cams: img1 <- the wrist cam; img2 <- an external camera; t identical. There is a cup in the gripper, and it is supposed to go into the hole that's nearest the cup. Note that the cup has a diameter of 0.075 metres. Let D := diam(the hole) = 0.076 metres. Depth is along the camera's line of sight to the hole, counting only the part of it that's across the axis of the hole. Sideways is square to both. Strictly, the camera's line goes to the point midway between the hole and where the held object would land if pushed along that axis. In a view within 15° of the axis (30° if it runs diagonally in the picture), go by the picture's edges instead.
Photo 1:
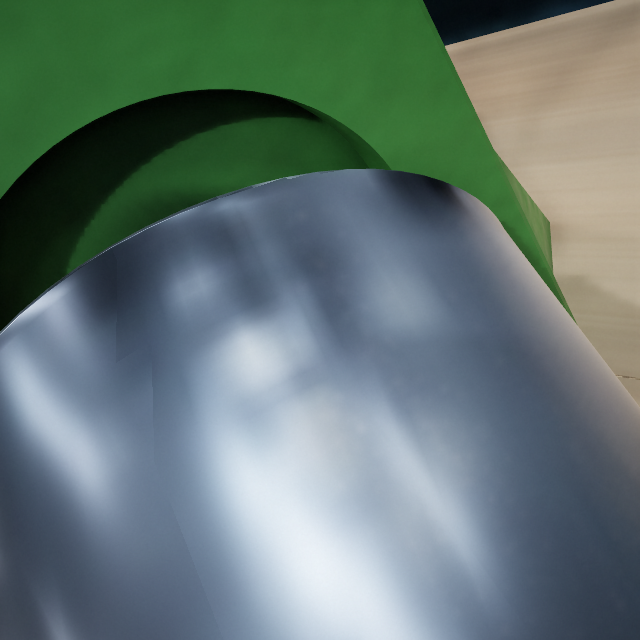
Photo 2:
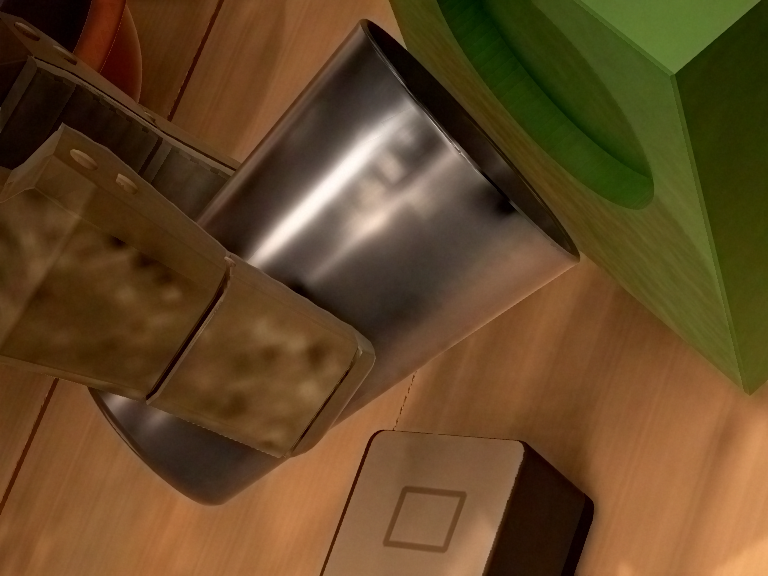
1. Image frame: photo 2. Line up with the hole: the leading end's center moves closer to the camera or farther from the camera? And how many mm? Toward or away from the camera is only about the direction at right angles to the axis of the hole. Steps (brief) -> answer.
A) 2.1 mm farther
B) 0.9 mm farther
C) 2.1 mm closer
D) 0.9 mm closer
Photo 2: leading end at (473, 138), hole at (539, 81)
Photo 1: leading end at (274, 414), hole at (232, 338)
Let g be the gap along the axis, d the offset away from photo 2's camera, and s the offset downward in photo 2
s ≈ 0.0 mm
In photo 2 it looks 19.8 mm out along the axis: 0.96 g + 0.28 d = 19.8
In photo 1 it looks 11.7 mm out along the axis: 0.54 g + 0.8 d + 0.24 s = 11.7
Solving: g = 20.4 mm, d = 0.9 mm
Answer: D

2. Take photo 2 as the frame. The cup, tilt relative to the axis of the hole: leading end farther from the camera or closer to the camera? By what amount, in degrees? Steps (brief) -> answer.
If it were straight, the cup would be seen about 76° from end-on
It's seen about 95° from end-on
Its tail end leans 95 - 76 = 19° farther from the camera, so its leading end points closer to the camera
Answer: 19° closer

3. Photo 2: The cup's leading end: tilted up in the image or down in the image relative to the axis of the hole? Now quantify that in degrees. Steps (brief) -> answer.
Leading end at (473, 138)
50 mm back along its center line: (313, 282)
If it were straight, that would be at (308, 276)
The difference has a component of 7.1 px down in the image
At about 4.37 px/mm, that's 7.1 / 4.37 = 1.6 mm
Its tail end leans asin(1.6 / 50) = 2° that way, so its leading end points up in the image
Answer: 2° up
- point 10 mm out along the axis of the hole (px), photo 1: (250, 369)
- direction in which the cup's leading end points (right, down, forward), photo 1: [-0.44, -0.69, 0.57]
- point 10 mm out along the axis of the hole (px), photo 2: (507, 109)
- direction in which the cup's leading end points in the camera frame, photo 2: [0.74, -0.66, -0.15]
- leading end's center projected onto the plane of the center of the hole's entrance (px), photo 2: (539, 82)
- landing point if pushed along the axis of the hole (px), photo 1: (232, 342)
